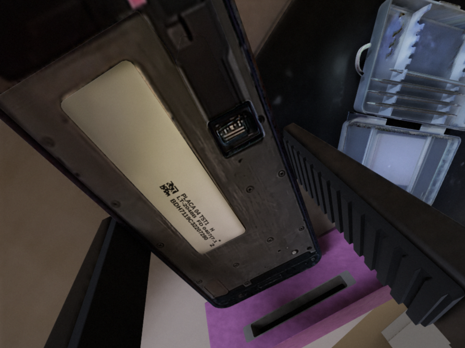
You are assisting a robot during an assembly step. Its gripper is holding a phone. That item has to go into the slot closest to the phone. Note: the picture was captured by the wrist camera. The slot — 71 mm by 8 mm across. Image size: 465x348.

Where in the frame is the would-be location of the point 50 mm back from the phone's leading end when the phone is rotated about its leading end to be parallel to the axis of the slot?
[232, 245]
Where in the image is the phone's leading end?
[270, 281]
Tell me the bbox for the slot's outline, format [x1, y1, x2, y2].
[250, 274, 348, 337]
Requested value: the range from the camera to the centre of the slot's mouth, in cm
16.1 cm
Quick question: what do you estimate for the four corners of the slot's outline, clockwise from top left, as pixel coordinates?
[250, 324], [339, 274], [348, 286], [254, 337]
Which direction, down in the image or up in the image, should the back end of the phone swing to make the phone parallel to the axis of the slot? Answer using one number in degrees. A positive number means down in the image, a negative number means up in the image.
9
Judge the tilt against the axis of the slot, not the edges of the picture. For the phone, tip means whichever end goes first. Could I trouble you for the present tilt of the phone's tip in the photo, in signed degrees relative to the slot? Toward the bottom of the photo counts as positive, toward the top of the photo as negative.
+9°
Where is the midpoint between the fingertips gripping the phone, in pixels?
[206, 177]
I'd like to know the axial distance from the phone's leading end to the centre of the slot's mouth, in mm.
30.7 mm
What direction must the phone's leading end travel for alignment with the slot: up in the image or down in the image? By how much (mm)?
down, 7.0 mm
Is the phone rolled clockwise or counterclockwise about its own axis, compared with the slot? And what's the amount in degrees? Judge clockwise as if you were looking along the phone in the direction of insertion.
clockwise, 2 degrees
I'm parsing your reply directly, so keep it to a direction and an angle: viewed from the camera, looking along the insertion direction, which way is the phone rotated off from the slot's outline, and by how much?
clockwise 2°
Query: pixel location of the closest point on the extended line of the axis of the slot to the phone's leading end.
[284, 292]
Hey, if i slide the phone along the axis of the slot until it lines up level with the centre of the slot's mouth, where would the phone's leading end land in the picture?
[284, 296]
